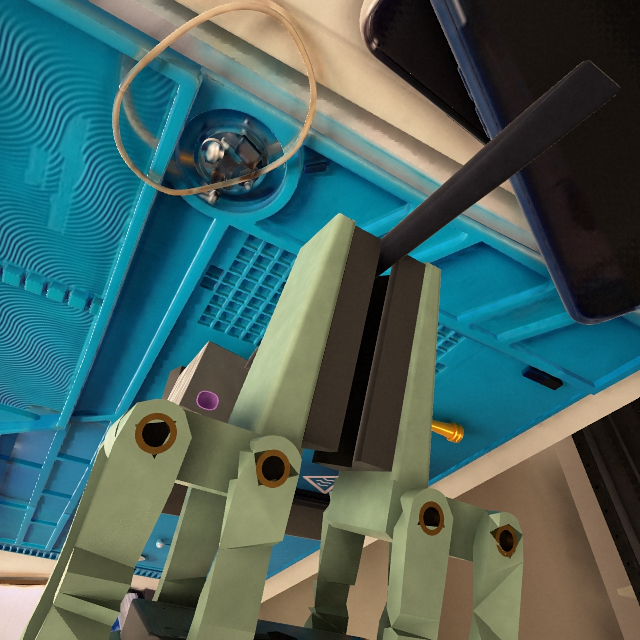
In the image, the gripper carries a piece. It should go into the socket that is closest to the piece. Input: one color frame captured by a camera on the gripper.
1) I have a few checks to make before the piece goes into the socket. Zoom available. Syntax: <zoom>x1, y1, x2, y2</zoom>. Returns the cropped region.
<zoom>170, 340, 270, 440</zoom>
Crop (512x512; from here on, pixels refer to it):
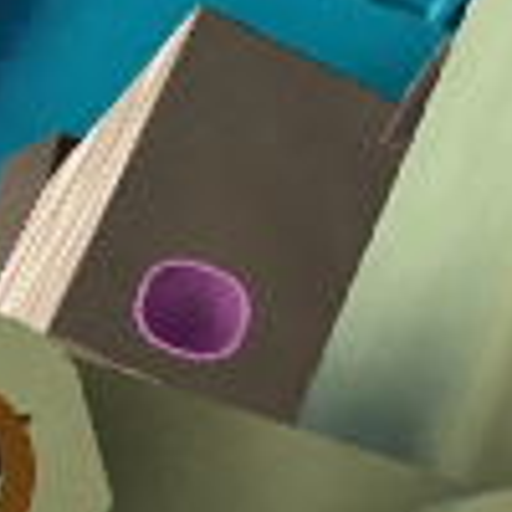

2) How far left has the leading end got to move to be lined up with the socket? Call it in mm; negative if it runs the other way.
+4.9

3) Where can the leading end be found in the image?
(384, 145)

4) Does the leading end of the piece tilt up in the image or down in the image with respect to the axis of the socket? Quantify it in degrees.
up, 1°

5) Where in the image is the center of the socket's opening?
(192, 309)

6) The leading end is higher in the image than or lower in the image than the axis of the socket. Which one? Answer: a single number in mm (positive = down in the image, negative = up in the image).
-5.5

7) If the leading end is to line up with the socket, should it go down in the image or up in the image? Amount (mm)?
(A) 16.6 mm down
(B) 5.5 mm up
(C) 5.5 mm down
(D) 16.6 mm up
C

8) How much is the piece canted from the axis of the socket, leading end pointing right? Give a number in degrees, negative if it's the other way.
0

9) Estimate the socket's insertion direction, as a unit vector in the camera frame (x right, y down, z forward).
[-0.49, 0.39, 0.78]

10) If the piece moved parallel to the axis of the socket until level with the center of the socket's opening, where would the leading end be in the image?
(254, 256)

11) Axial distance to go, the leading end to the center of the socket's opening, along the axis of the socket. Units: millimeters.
31.3 mm

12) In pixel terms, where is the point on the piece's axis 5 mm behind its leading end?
(408, 126)

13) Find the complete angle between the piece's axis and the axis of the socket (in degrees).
1°
